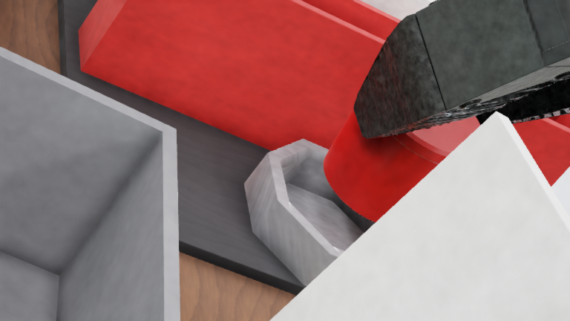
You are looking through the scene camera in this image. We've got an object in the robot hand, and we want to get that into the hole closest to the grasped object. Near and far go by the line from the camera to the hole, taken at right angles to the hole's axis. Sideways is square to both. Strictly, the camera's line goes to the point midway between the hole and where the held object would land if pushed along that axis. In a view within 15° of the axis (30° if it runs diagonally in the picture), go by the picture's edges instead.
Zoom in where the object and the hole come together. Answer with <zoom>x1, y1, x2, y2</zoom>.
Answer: <zoom>210, 61, 470, 321</zoom>
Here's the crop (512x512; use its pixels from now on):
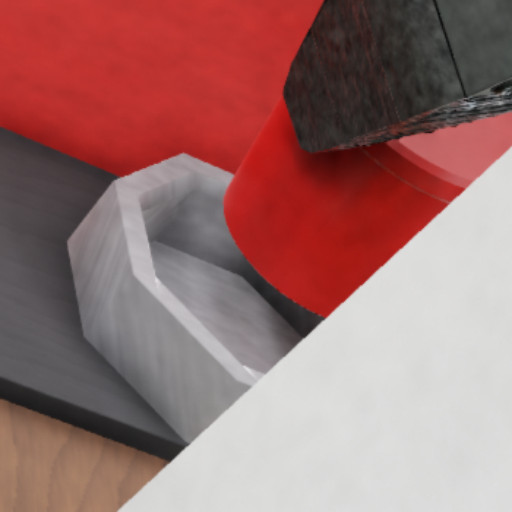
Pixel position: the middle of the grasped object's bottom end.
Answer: (311, 249)
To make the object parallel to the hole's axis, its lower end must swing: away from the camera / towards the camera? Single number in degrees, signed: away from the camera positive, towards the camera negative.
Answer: -3
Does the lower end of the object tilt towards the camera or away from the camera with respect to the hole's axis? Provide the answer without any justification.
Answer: Away
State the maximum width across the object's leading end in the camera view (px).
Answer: 210
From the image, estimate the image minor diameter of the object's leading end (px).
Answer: 105
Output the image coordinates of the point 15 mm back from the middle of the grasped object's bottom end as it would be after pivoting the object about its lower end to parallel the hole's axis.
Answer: (367, 181)
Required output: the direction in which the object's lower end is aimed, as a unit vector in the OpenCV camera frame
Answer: [-0.50, 0.69, 0.52]
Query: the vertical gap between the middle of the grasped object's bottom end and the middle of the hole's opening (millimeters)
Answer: 10.3
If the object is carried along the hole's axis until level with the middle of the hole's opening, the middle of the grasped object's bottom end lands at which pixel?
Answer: (273, 294)
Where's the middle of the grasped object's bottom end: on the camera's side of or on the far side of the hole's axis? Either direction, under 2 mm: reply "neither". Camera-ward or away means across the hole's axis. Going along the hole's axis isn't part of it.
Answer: neither
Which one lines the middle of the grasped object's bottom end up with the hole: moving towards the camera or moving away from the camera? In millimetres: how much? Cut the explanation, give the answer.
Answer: 1.0 mm away
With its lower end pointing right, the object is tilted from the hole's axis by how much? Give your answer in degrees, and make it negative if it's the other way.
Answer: 1
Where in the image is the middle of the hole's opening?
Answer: (267, 284)
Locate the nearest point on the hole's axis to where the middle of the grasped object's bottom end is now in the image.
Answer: (304, 239)
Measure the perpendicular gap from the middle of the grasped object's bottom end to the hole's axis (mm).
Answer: 2.0
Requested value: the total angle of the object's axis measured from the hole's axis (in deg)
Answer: 3
